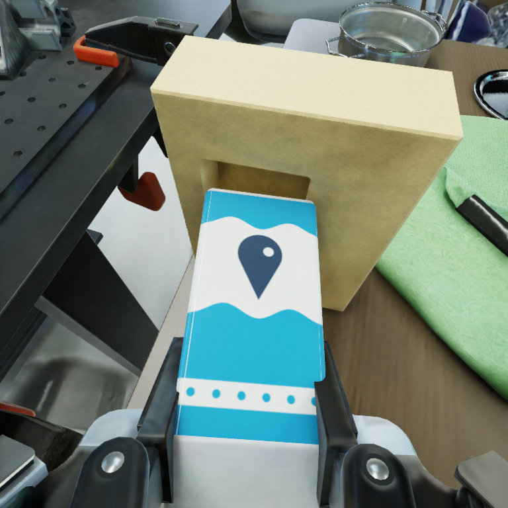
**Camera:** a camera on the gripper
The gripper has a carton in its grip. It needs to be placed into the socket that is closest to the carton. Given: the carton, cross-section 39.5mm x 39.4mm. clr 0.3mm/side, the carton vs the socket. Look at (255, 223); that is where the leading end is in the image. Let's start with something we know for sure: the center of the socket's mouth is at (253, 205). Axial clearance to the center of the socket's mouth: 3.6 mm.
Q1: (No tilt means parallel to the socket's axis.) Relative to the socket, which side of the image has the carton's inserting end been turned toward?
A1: Left
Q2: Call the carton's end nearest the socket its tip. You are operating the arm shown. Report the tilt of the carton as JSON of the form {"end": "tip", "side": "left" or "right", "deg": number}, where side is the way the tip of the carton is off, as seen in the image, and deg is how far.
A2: {"end": "tip", "side": "left", "deg": 9.8}
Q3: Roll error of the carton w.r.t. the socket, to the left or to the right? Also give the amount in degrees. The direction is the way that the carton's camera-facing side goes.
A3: 5.9° right
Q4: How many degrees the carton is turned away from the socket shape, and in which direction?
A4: 5.9° clockwise
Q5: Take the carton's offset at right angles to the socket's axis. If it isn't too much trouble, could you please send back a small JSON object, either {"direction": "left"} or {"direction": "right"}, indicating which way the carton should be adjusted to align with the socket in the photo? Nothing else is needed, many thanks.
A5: {"direction": "left"}
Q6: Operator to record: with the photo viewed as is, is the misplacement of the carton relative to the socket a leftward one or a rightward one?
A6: Rightward
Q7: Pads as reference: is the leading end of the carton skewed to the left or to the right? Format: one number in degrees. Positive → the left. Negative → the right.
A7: -1.1
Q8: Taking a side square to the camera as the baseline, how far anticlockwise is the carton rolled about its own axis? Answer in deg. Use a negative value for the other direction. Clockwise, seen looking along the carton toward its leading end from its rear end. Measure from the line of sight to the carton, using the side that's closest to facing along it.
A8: -5.2
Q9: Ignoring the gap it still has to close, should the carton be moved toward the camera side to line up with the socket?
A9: Yes
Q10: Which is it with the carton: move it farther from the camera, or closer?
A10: Move it closer to the camera, 6 mm.
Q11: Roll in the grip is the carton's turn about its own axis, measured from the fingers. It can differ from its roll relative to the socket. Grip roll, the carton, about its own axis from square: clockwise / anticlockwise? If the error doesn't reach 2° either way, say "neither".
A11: Clockwise
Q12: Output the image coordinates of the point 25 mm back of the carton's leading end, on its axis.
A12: (252, 279)
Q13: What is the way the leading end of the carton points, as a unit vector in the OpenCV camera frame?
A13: [0.05, -0.86, 0.50]
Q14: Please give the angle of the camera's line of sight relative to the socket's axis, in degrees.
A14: 51.0
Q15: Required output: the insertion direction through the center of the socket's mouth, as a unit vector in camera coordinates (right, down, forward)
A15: [0.22, -0.83, 0.51]
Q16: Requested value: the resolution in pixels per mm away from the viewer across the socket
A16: 1.6
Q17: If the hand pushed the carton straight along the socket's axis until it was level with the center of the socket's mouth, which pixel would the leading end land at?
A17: (257, 216)
